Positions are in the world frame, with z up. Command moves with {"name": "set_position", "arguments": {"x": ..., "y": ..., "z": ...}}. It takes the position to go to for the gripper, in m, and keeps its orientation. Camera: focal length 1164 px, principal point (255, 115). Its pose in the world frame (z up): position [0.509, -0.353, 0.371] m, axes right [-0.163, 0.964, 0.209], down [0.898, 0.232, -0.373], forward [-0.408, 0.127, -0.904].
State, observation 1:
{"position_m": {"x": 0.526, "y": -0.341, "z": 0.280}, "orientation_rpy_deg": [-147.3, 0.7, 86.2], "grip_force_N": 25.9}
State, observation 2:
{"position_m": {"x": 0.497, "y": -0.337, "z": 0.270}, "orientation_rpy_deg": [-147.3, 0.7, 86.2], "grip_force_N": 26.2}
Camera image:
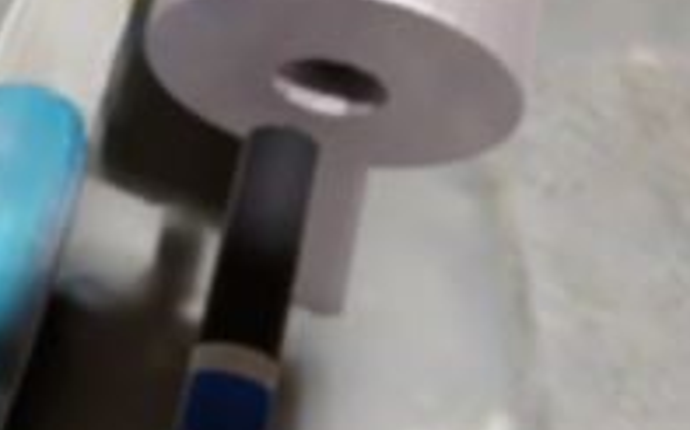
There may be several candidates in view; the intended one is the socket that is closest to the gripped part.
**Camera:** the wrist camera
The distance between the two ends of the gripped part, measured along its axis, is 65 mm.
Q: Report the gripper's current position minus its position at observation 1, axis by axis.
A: {"x": -0.029, "y": 0.004, "z": -0.010}
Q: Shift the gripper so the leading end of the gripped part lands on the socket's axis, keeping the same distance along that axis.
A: {"name": "set_position", "arguments": {"x": 0.497, "y": -0.335, "z": 0.277}}
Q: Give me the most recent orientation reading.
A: [-147.3, 0.7, 86.2]
